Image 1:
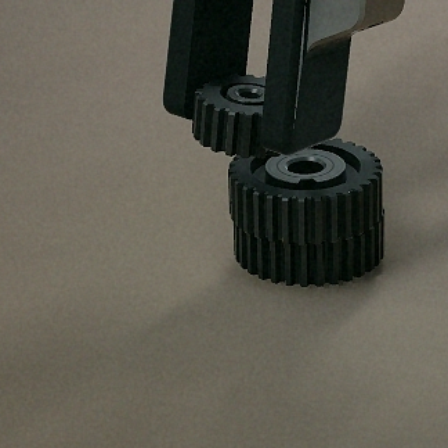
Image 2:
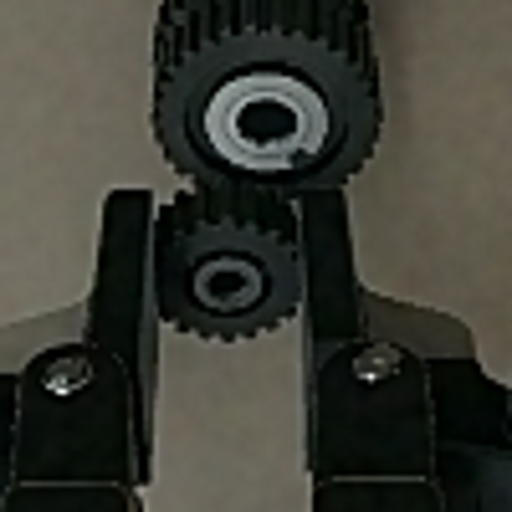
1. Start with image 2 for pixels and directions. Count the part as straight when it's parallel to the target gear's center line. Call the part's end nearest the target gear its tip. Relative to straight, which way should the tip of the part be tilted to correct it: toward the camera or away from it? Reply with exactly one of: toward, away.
toward

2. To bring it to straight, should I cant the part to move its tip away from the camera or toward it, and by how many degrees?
Tip toward the camera, 4°

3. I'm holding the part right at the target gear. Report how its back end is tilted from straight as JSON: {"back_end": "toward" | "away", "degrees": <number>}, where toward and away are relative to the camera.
{"back_end": "toward", "degrees": 4}

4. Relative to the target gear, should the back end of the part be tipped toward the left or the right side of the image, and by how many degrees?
Toward the left side, 4 degrees

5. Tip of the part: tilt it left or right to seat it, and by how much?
Right by 4°

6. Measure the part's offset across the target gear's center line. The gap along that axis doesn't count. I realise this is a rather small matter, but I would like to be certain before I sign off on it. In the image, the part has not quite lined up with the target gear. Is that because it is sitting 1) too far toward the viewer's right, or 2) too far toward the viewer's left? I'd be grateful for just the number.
2

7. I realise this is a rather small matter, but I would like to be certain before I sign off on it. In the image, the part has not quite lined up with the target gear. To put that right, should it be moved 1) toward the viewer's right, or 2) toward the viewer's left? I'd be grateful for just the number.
1

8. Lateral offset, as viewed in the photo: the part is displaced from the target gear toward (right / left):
Left

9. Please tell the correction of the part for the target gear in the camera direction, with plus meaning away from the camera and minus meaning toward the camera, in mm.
-13.6 mm

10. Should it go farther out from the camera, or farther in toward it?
Farther in toward the camera, 13.6 mm.
